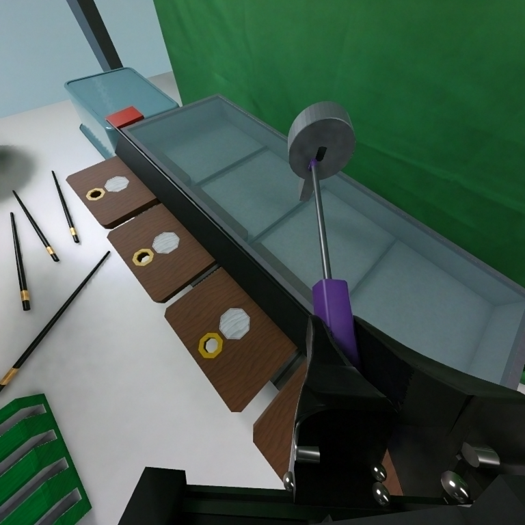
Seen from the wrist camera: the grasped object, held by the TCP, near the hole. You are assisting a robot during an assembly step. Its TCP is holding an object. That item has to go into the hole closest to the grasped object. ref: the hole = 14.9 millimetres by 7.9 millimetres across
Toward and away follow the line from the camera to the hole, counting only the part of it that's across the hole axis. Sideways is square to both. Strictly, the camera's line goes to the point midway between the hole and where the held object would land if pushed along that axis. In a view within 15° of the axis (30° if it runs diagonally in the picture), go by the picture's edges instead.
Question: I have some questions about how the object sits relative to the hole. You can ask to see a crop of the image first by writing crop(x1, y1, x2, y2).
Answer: crop(260, 110, 360, 210)
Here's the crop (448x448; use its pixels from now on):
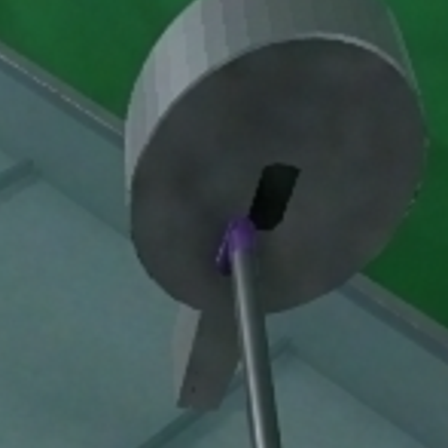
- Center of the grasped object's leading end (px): (233, 240)
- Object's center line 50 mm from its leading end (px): (253, 410)
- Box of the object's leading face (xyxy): [216, 214, 252, 264]
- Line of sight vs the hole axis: 35.1°
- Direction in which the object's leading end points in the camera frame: [0.04, -0.90, 0.44]
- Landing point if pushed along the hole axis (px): (231, 221)
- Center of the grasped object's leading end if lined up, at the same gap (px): (274, 217)

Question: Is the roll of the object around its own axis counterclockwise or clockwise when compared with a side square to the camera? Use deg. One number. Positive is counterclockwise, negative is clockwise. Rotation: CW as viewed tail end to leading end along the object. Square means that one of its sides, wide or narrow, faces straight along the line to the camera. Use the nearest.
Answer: -25.6

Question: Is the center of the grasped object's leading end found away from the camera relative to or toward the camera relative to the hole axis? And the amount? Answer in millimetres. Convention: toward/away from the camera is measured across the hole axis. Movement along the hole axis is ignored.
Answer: Away, 2.4 mm

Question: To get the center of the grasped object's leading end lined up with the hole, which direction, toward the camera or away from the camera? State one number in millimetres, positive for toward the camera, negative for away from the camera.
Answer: 2.4

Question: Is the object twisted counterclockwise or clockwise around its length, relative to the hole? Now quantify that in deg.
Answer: Clockwise, 3.0°
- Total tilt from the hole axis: 0.4°
